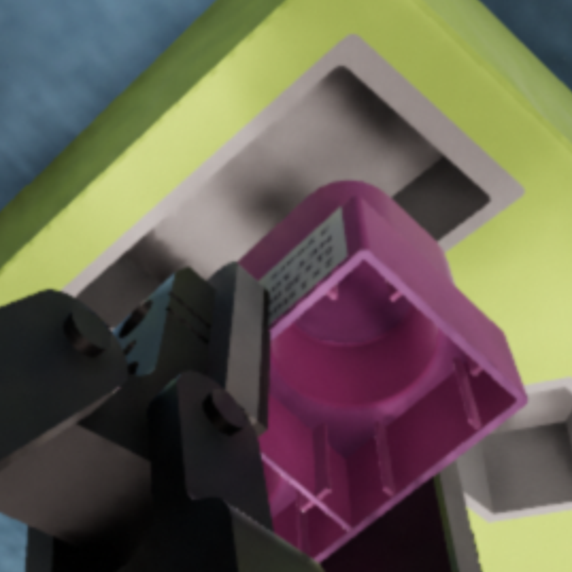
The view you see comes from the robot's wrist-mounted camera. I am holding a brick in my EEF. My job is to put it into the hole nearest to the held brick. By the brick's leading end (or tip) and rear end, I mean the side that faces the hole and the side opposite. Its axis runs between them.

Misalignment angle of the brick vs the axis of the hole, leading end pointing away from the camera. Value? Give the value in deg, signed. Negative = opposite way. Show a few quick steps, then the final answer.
If it were straight, the brick would be seen about 41° from end-on
It's seen about 28° from end-on
Its rear end leans 41 - 28 = 13° closer to the camera, so its leading end points farther from the camera
Answer: 13

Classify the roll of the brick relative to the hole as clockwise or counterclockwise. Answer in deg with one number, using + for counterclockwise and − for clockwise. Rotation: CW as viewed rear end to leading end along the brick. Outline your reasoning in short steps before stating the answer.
Across its leading end, its midline runs from (153, 443) to (411, 216)
Matched to the hole, that would run from (153, 443) to (411, 216)
So it's rolled about 0°
Answer: 0
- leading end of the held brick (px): (275, 336)
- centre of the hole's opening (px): (273, 251)
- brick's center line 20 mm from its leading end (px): (276, 400)
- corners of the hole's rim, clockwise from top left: (71, 299), (340, 62), (493, 199), (218, 404)
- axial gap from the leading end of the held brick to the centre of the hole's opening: 22.5 mm
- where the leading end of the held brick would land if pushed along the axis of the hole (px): (276, 253)
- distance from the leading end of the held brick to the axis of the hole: 0.7 mm
